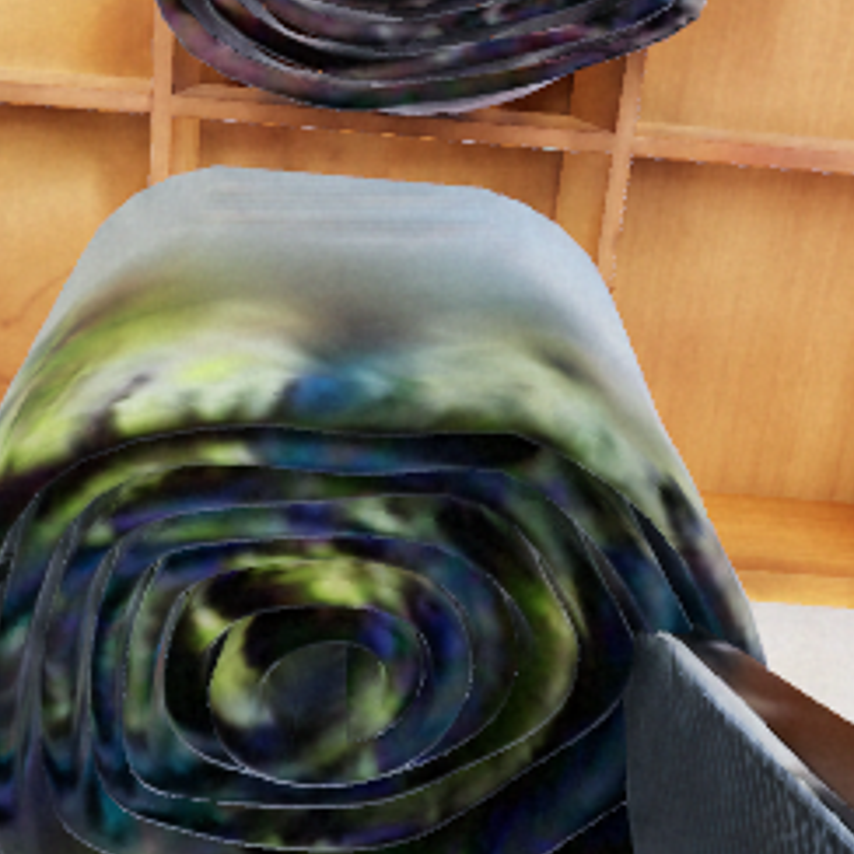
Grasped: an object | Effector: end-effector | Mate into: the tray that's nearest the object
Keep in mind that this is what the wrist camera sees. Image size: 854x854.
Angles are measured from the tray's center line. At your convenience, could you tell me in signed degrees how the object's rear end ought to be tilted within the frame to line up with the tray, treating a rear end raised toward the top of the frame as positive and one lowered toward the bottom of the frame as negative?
+11.7°
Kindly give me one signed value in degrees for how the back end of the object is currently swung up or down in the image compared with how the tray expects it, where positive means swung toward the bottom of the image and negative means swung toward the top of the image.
+11.7°
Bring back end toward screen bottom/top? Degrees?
Toward screen top, 11.7°
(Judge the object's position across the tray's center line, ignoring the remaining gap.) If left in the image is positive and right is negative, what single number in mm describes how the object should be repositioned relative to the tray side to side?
-7 mm
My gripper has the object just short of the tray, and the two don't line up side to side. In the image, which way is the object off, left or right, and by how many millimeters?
Left, 7 mm
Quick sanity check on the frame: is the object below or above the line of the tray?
Above
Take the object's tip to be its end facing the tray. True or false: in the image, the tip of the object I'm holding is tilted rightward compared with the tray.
True
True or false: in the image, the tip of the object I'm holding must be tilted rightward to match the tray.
False
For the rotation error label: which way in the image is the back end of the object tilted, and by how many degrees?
Left, 1.8°
